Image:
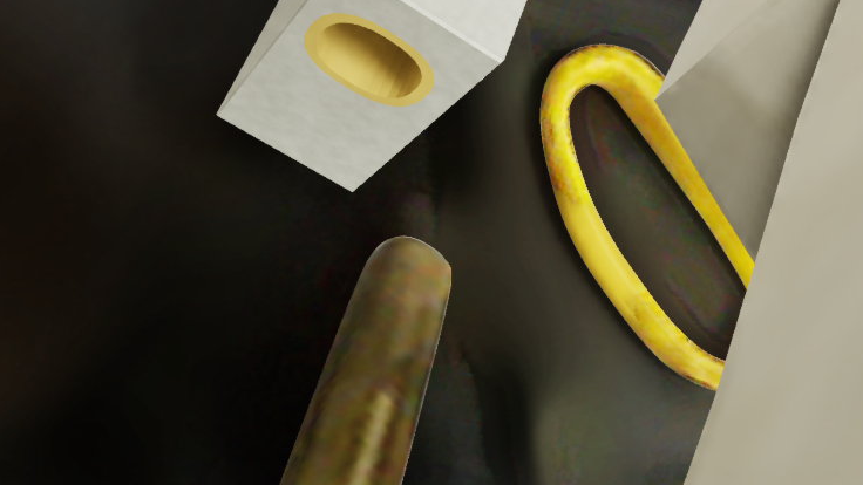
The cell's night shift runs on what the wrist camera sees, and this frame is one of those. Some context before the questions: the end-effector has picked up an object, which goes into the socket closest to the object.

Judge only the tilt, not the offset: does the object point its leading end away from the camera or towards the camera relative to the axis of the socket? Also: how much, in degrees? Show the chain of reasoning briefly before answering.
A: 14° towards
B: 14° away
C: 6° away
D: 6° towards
If it were straight, the object would be seen about 62° from end-on
It's seen about 48° from end-on
Its back end leans 62 - 48 = 14° towards the camera, so its leading end points away from the camera
So: B
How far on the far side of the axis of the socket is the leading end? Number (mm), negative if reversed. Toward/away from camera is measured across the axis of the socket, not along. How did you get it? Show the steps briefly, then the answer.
Leading end at [413, 258], socket at [368, 61]
Gap along the axis ≈ 26.7 mm
Pushed straight in, it lands at [469, 115]
Its miss has a component of 9.5 px away from the camera
Scale that way ≈ 3.76 px/mm
Offset = 9.5 / 3.76 = 2.5 mm
So: 2.5
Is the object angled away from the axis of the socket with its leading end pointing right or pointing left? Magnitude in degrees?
left, 2°
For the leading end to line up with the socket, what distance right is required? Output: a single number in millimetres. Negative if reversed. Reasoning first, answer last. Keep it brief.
Leading end at [413, 258], socket at [368, 61]
Gap along the axis ≈ 26.7 mm
Pushed straight in, it lands at [469, 115]
Its miss has a component of 113.6 px right
Scale that way ≈ 6.56 px/mm
Offset = 113.6 / 6.56 = 17.3 mm
So: -17.3
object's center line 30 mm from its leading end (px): [357, 432]
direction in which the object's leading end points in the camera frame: [0.15, -0.64, 0.75]
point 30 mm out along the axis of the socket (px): [293, 222]
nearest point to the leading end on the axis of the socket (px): [302, 203]
